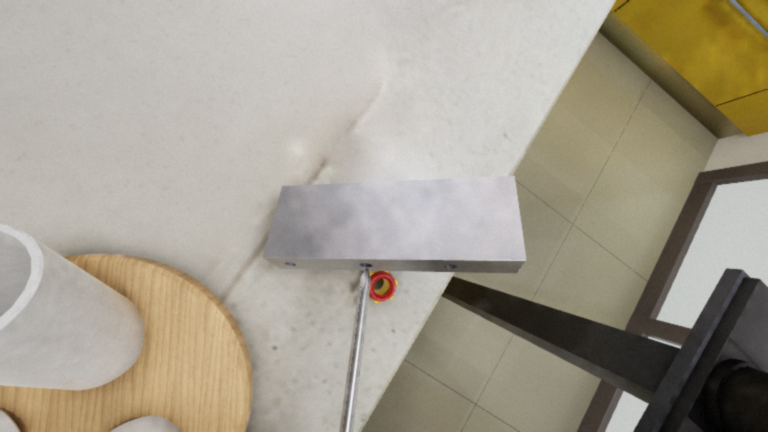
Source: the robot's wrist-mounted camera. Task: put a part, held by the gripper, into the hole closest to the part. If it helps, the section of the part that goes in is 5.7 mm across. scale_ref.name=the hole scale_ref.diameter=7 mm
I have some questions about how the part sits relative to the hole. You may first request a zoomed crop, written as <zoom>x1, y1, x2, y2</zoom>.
<zoom>330, 230, 430, 330</zoom>
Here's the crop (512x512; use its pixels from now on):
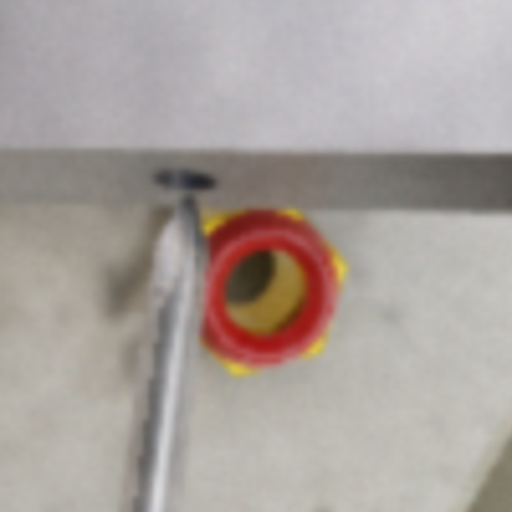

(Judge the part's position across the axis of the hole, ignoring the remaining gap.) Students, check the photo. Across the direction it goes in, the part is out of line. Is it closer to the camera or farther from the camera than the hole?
Closer

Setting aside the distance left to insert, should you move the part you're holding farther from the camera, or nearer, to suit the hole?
Farther

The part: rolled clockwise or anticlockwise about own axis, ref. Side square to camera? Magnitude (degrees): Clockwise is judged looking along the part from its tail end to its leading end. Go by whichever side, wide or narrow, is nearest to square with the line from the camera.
Unclear from this view: probably between 8° clockwise and 35° anticlockwise. I'd look again from closer, or from another side.
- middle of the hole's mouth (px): (184, 180)
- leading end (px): (189, 196)
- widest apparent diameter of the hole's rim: 66 px
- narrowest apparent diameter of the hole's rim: 20 px
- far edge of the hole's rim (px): (183, 190)
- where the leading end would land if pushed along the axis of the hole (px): (192, 170)
